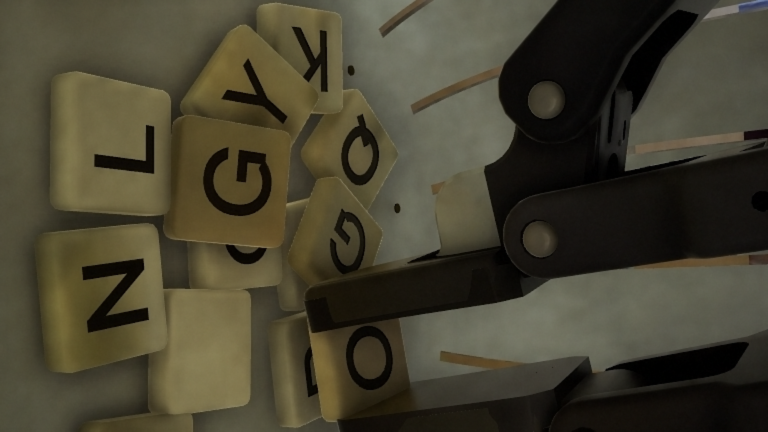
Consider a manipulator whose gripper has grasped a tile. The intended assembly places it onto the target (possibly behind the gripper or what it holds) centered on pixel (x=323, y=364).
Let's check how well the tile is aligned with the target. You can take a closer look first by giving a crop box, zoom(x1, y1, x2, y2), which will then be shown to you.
zoom(230, 182, 480, 432)
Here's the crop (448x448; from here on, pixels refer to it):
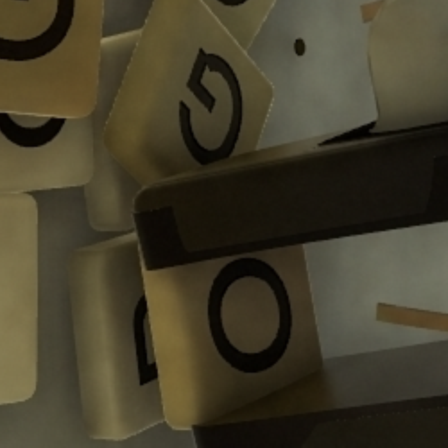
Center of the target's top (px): (166, 326)
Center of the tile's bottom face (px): (218, 316)
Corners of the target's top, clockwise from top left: (99, 251), (210, 217), (228, 394), (119, 445)
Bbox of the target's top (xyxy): [99, 217, 228, 445]
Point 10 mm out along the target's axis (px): (249, 329)
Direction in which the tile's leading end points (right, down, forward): [-0.73, 0.19, 0.66]
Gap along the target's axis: 8.1 mm
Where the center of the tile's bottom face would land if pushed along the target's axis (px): (151, 314)

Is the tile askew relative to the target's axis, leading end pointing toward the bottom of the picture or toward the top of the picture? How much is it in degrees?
6 deg down

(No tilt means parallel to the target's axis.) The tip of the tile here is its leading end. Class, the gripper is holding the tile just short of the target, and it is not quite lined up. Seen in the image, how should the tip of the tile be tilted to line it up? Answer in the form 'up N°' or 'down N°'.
up 6°

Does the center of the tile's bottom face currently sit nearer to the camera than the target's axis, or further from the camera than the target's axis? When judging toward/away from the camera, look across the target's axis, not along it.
Nearer

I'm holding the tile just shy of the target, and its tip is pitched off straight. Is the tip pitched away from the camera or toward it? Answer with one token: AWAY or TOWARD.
AWAY

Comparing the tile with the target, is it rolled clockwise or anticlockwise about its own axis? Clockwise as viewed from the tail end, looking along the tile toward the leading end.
Clockwise
